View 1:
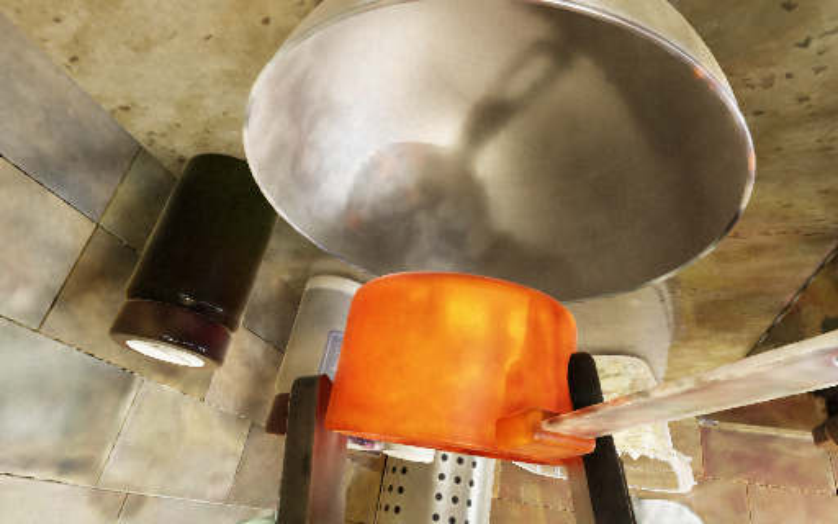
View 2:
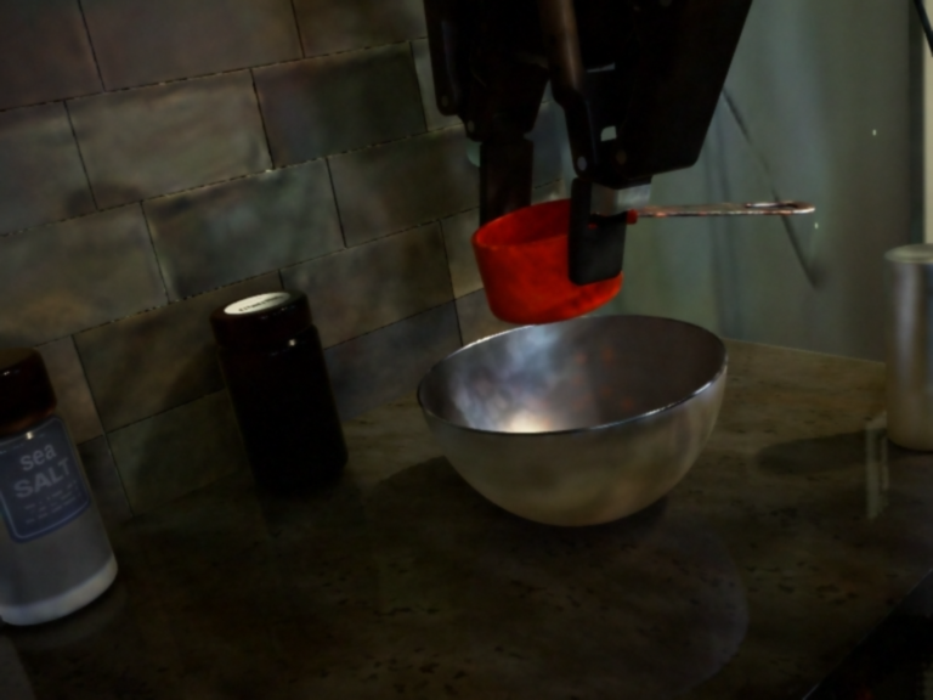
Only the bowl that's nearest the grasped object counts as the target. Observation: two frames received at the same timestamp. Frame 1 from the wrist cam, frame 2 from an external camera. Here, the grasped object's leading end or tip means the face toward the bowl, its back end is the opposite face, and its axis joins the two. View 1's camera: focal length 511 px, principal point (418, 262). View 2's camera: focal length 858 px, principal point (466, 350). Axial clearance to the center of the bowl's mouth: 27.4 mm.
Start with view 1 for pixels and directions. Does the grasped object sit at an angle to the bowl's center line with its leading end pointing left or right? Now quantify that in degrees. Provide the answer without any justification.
1.6° left
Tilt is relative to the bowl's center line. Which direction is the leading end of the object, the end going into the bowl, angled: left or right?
left
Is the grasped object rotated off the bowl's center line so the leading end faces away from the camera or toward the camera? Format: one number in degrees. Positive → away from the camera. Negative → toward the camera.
-6.0
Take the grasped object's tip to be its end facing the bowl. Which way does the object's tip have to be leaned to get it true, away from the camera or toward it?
Away
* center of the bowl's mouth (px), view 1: (476, 209)
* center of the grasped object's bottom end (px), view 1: (462, 306)
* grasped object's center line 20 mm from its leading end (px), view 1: (452, 392)
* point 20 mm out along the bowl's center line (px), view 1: (466, 278)
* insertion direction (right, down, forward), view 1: [0.17, -0.88, 0.45]
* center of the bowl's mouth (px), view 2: (567, 365)
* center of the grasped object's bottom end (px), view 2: (557, 299)
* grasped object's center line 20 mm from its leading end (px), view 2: (545, 251)
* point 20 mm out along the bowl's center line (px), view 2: (560, 317)
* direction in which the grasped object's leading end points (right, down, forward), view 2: [0.26, 0.89, 0.38]
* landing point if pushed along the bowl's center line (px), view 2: (567, 365)
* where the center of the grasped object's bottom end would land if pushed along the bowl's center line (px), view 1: (477, 210)
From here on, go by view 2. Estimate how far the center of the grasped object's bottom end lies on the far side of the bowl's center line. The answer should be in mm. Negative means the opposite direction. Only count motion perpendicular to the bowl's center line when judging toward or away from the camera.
-0.2
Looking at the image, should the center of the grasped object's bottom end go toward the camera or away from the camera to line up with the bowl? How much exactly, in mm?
0.2 mm away
